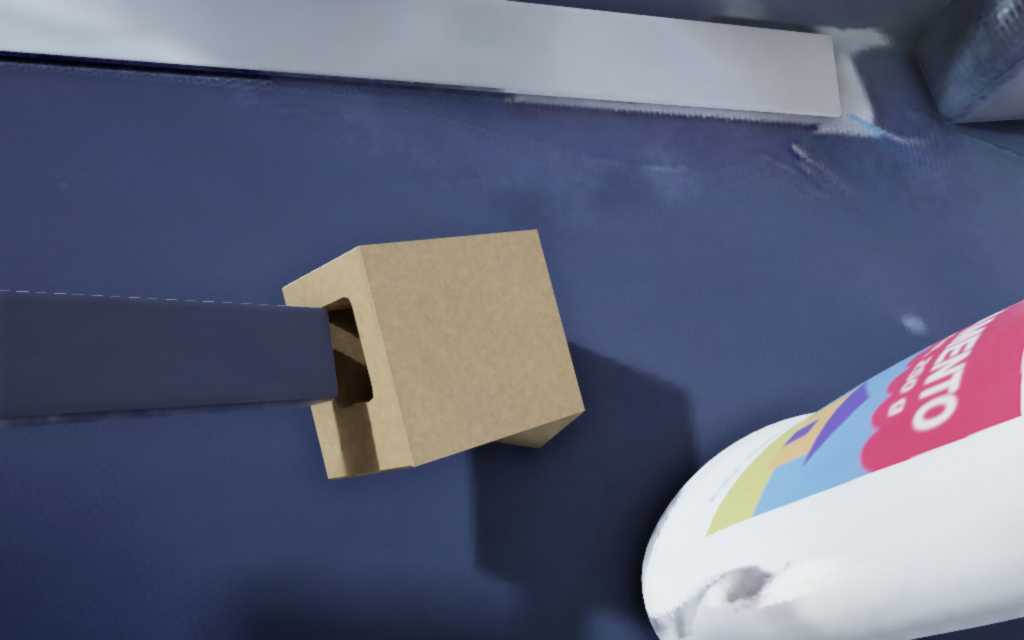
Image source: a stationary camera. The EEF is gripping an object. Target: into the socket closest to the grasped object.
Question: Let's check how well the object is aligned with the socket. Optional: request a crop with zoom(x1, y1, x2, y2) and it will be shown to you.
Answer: zoom(0, 10, 610, 620)
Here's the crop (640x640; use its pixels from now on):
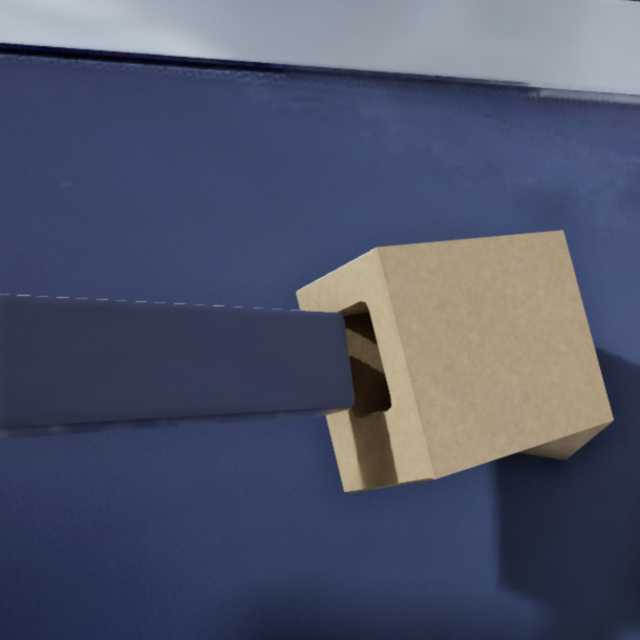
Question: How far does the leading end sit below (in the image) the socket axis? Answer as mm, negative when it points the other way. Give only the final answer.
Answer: 0
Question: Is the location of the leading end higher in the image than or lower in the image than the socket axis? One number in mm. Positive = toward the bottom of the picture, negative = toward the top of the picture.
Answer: 0
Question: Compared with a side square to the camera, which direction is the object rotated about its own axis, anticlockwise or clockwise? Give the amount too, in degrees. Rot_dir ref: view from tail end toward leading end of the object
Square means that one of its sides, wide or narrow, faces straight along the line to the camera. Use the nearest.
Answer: anticlockwise, 11°
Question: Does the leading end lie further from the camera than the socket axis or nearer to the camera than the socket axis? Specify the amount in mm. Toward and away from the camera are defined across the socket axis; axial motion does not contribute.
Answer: 0 mm
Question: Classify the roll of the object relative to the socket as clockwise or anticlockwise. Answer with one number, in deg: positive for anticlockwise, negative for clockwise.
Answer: -1
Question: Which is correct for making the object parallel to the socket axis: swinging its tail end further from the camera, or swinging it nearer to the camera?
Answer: further
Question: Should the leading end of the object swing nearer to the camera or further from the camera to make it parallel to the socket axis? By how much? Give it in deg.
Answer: nearer, 11°
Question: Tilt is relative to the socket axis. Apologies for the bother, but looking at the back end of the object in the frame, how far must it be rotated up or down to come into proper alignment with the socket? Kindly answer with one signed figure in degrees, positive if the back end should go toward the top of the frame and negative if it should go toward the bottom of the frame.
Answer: -8°
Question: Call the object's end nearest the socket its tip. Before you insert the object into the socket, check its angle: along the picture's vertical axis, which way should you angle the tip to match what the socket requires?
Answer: Up
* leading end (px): x=331, y=364
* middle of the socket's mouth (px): x=360, y=360
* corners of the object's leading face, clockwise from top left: x=306, y=323, x=345, y=309, x=358, y=408, x=318, y=418
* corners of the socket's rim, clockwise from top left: x=329, y=315, x=366, y=298, x=393, y=409, x=354, y=420
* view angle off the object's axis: 50°
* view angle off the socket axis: 58°
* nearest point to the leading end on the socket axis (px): x=332, y=366
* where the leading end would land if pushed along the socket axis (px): x=359, y=359
